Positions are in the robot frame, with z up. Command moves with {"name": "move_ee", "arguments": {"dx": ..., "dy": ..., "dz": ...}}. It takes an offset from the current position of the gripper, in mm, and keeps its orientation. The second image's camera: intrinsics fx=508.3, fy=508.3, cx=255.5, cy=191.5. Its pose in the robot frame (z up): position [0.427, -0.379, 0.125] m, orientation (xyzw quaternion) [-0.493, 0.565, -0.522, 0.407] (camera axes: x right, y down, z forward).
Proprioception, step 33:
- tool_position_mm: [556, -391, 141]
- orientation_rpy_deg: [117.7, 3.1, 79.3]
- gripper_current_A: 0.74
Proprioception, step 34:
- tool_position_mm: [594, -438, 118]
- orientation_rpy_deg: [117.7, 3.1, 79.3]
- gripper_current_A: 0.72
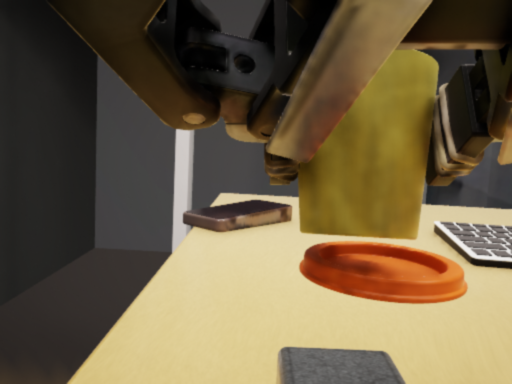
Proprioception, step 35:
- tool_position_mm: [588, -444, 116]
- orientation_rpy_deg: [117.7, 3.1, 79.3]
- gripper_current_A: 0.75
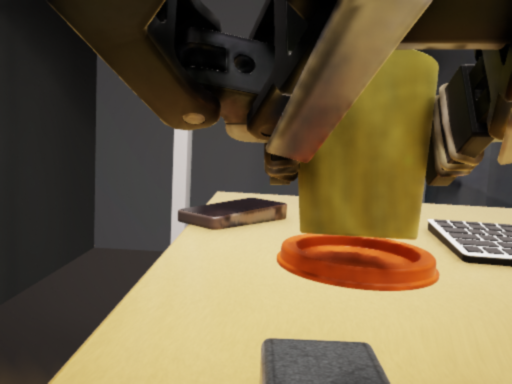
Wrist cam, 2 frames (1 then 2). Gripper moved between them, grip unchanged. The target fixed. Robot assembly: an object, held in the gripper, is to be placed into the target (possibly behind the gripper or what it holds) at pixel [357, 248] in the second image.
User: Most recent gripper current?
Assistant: 0.75 A
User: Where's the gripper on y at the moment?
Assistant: -444 mm
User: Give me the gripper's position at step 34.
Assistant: [594, -438, 118]
